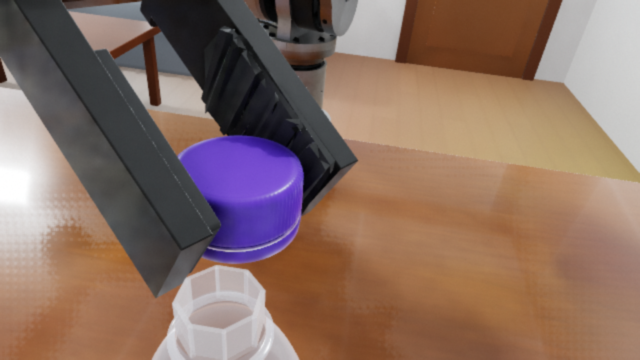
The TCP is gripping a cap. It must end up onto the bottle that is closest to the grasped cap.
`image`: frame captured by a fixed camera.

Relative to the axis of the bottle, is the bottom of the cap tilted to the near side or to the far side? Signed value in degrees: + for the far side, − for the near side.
0
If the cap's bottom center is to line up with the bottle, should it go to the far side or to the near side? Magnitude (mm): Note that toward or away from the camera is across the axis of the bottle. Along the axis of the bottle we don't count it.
0 mm
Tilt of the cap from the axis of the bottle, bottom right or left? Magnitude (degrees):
1° right
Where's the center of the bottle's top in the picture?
(220, 296)
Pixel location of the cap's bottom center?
(239, 220)
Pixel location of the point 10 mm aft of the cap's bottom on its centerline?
(238, 187)
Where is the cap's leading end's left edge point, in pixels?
(175, 224)
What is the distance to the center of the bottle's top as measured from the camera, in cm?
13.0 cm
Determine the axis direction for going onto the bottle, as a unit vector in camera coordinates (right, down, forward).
[-0.09, 0.83, 0.55]
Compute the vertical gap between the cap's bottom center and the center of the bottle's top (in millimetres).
26
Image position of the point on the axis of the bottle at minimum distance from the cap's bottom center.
(216, 222)
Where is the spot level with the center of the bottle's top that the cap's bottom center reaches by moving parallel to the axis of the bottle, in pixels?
(240, 293)
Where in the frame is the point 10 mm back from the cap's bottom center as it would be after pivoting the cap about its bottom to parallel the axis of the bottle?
(238, 187)
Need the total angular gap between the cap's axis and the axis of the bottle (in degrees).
1
